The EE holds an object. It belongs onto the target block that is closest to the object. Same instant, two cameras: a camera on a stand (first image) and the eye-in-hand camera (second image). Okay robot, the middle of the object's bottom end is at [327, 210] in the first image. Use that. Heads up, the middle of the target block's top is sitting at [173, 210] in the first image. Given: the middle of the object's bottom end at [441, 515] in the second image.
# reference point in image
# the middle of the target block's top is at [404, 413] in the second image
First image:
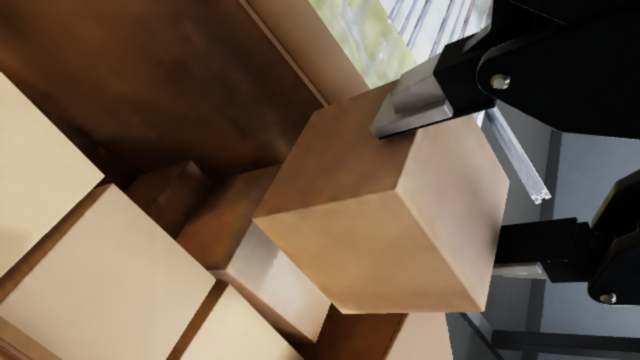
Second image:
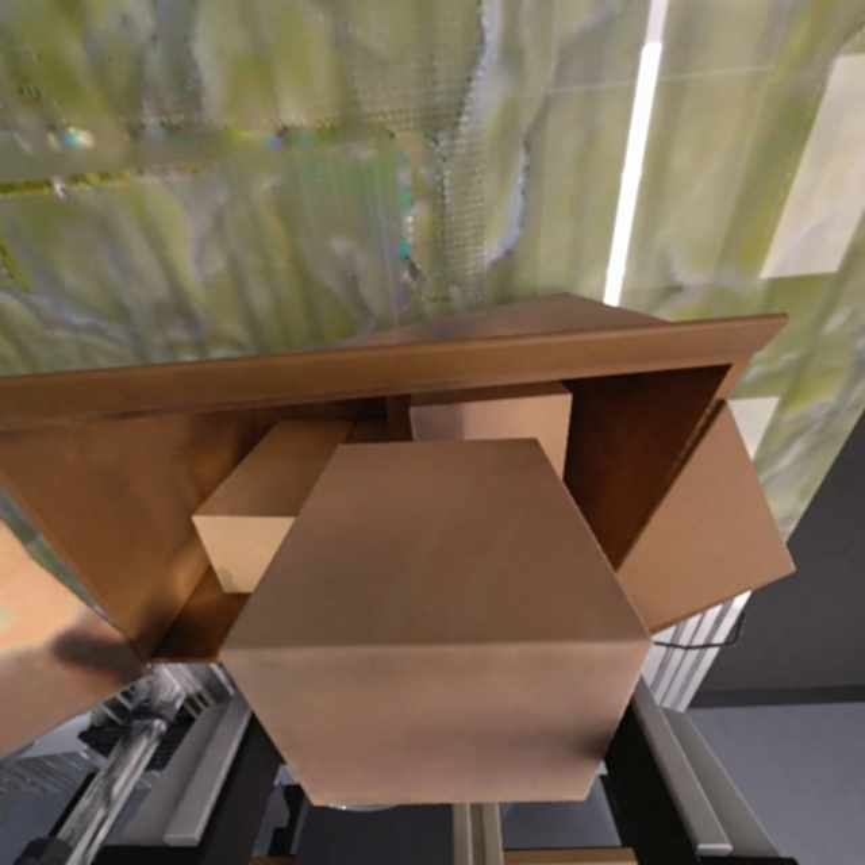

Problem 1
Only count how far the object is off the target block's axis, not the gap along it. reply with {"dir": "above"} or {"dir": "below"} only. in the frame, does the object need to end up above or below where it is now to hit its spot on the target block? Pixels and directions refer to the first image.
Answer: {"dir": "above"}

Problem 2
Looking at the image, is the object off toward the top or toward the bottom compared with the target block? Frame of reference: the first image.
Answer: It's off toward the bottom of the image.

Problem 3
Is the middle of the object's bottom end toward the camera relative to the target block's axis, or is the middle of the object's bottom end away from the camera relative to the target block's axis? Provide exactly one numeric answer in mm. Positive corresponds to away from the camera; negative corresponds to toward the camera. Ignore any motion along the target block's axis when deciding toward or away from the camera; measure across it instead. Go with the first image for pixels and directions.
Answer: +15

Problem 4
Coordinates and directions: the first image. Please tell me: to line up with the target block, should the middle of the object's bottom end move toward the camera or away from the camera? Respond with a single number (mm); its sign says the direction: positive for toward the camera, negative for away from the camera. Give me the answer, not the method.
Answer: +15

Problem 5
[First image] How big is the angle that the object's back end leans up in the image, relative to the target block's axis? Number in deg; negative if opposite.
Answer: +0.1

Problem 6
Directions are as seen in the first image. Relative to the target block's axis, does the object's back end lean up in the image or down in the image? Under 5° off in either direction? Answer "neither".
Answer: neither
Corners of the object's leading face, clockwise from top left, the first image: [313, 110], [385, 206], [342, 314], [248, 217]
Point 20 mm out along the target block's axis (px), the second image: [401, 430]
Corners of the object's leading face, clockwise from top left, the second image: [337, 443], [540, 435], [523, 571], [364, 576]
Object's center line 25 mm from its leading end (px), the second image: [443, 582]
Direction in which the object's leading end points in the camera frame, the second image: [0.00, -0.47, 0.88]
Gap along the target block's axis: 87 mm
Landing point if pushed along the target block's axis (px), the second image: [437, 406]
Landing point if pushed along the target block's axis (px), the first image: [202, 229]
